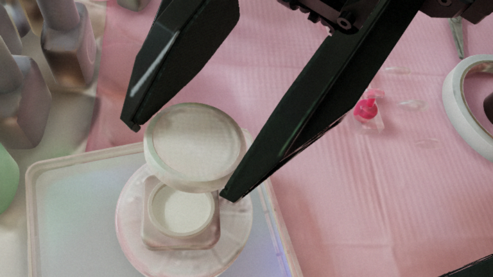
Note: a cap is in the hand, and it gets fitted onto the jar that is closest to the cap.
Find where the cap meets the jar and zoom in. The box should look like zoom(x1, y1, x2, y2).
zoom(130, 70, 320, 260)
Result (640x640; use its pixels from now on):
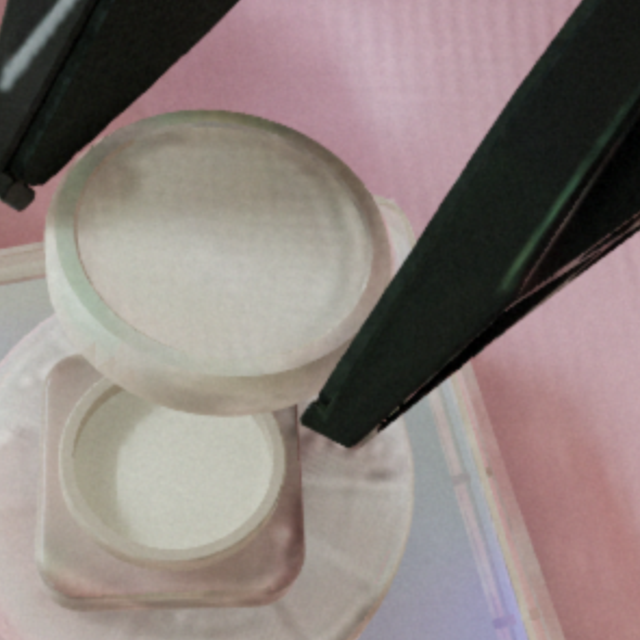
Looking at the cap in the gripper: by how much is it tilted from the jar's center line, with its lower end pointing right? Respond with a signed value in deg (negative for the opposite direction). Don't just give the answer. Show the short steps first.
Lower end at x=218, y=271
10 mm back along its center line: x=230, y=211
If it were straight, that would be at x=224, y=217
The difference has a component of 5.6 px right
At about 11.62 px/mm, that's 5.6 / 11.62 = 0.5 mm
Its top leans asin(0.5 / 10) = 3° that way, so its lower end points left
=> -3
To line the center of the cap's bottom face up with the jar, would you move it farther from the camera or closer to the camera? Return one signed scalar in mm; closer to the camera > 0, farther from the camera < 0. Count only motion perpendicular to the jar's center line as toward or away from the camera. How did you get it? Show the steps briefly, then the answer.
Lower end at x=218, y=271, jar at x=173, y=455
Gap along the axis ≈ 36.2 mm
Pushed straight on, it lands at x=202, y=413
Its miss has a component of 43.6 px farther from the camera
Scale that way ≈ 8.1 px/mm
Offset = 43.6 / 8.1 = 5.4 mm
=> +5.4
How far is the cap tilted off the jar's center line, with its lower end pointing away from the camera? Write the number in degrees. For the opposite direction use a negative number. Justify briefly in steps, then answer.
If it were straight, the cap would be seen about 28° from end-on
It's seen about 32° from end-on
Its top leans 32 - 28 = 4° farther from the camera, so its lower end points closer to the camera
=> -4
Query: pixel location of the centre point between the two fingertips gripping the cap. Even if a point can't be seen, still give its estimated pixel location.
x=148, y=315
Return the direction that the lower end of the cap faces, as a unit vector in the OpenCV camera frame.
[-0.22, 0.55, 0.80]
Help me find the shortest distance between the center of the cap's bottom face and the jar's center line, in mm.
6.1 mm
